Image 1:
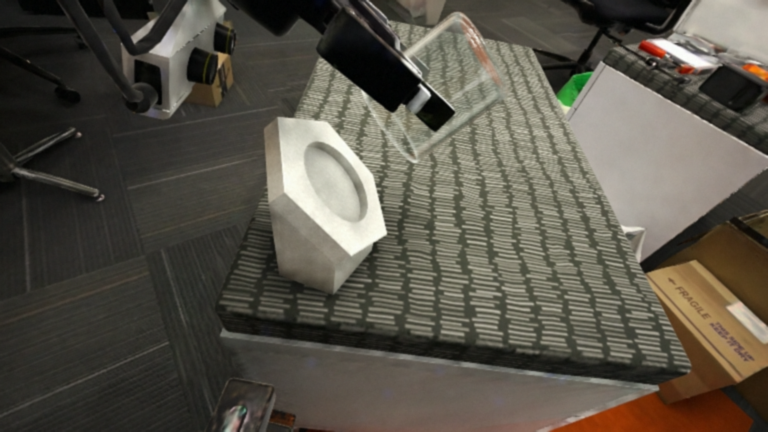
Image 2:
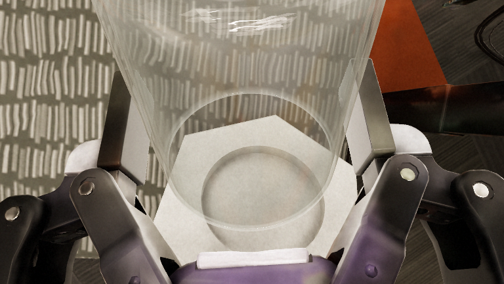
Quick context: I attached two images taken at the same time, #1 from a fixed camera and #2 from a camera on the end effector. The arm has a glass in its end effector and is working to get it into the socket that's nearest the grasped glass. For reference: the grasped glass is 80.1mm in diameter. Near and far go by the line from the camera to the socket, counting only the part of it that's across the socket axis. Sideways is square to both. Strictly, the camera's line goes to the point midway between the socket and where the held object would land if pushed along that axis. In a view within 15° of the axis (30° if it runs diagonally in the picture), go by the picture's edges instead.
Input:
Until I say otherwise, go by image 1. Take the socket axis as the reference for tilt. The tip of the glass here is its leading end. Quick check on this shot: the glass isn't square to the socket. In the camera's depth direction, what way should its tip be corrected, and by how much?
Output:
Away from the camera, 7°
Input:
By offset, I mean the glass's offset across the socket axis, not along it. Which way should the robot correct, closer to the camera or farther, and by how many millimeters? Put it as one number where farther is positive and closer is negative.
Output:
-11 mm
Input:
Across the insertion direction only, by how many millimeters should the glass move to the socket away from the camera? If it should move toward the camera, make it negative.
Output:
-11 mm
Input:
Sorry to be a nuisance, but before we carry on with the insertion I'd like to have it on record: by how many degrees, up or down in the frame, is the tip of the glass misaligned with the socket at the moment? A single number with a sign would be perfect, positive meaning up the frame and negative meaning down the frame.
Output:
-3°
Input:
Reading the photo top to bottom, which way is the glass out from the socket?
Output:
Toward the top
